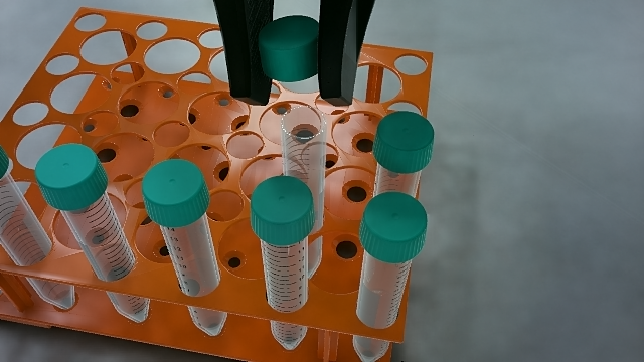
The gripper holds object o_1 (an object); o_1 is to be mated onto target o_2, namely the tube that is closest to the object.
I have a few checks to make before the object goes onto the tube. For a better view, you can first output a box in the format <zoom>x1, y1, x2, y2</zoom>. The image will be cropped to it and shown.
<zoom>250, 30, 410, 190</zoom>
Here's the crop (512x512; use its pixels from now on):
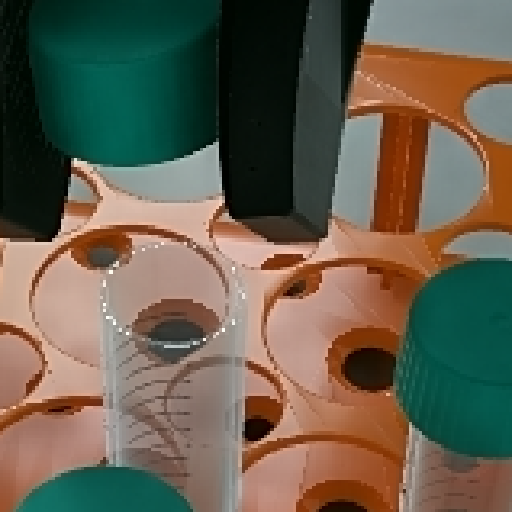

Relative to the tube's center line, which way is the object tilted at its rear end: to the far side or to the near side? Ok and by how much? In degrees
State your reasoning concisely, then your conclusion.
If it were straight, the object would be seen about 49° from end-on
It's seen about 56° from end-on
Its rear end leans 56 - 49 = 7° to the far side, so its bottom points to the near side
Answer: 7 deg to the far side

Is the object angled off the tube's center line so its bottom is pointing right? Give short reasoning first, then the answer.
Bottom at (146, 102)
10 mm back along its center line: (129, 16)
If it were straight, that would be at (145, 22)
The difference has a component of 16.0 px left
At about 10.47 px/mm, that's 16.0 / 10.47 = 1.5 mm
Its rear end leans asin(1.5 / 10) = 9° that way, so its bottom points right
Answer: Yes

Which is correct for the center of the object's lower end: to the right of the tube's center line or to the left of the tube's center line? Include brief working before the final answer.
Bottom at (146, 102), tube at (173, 293)
Gap along the axis ≈ 26.9 mm
Pushed straight on, it lands at (150, 289)
Its miss has a component of 22.5 px left
Scale that way ≈ 9.08 px/mm
Offset = 22.5 / 9.08 = 2.5 mm
Answer: Left

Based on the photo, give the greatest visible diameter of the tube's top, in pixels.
149

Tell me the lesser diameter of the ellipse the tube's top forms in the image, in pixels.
109

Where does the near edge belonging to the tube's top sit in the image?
(174, 349)

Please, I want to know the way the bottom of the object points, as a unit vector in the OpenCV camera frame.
[0.14, 0.69, 0.71]

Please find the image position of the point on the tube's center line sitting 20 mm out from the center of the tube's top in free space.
(172, 158)
